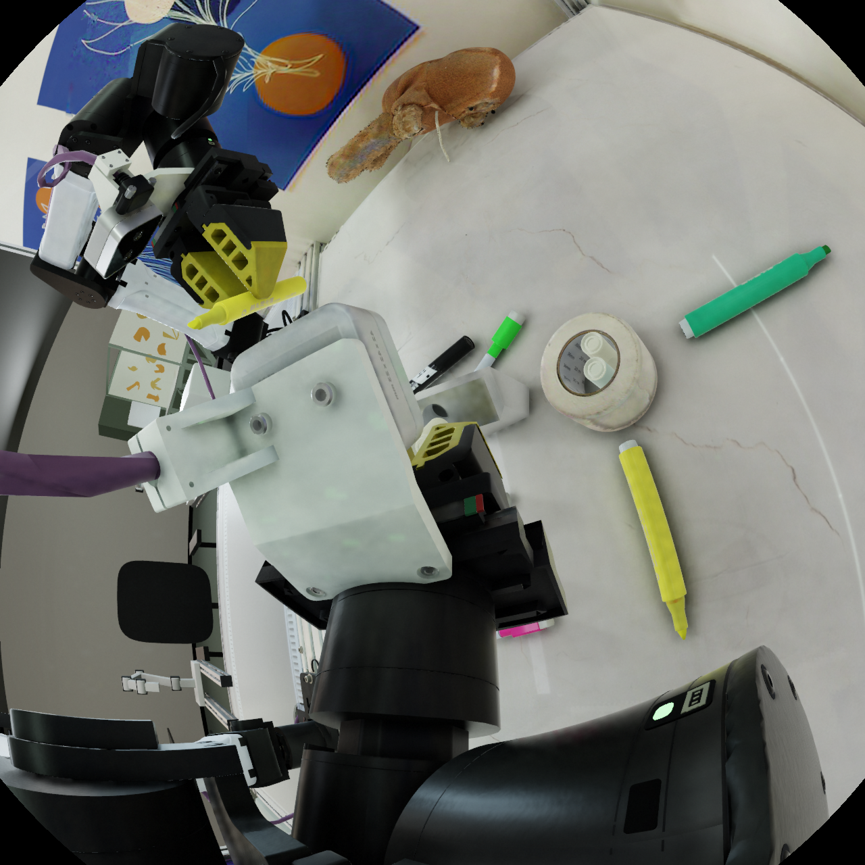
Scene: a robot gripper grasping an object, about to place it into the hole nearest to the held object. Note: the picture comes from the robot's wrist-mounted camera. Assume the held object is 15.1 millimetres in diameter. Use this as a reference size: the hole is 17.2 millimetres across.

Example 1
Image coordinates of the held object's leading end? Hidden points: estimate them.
(438, 429)
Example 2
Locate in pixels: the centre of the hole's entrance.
(434, 417)
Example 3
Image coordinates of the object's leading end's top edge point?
(439, 417)
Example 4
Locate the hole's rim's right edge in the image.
(448, 418)
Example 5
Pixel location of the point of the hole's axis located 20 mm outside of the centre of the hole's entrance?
(426, 427)
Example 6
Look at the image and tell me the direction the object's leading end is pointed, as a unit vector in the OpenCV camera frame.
[0.20, -0.23, 0.95]
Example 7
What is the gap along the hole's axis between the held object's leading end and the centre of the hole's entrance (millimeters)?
8 mm
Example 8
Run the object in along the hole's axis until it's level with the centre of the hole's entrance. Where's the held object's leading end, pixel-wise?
(441, 425)
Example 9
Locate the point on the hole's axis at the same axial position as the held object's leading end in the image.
(431, 421)
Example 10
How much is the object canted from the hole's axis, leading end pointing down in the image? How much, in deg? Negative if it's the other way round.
+8
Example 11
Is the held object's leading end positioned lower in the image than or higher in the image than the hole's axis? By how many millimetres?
Lower, 5 mm
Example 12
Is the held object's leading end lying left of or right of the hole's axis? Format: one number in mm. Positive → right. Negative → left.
+4
